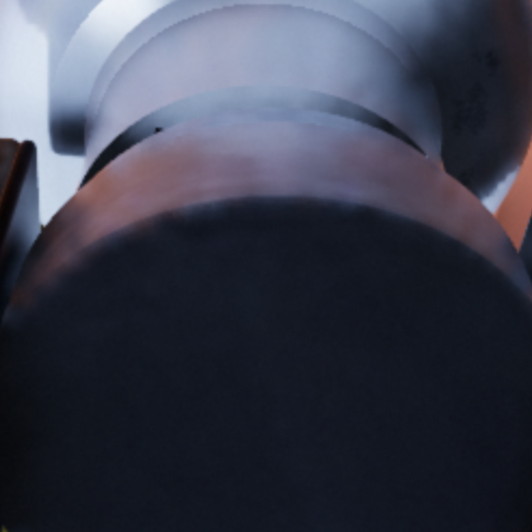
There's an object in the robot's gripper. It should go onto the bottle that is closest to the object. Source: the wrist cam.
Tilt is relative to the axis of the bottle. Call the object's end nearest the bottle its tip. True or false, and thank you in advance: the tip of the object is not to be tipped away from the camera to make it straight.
True

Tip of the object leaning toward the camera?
No

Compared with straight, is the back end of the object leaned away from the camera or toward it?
Toward the camera

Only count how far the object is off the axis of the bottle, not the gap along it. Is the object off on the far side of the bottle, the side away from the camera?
Yes

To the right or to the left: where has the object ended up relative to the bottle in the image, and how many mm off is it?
To the right, 0.6 mm

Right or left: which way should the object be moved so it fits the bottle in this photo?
left
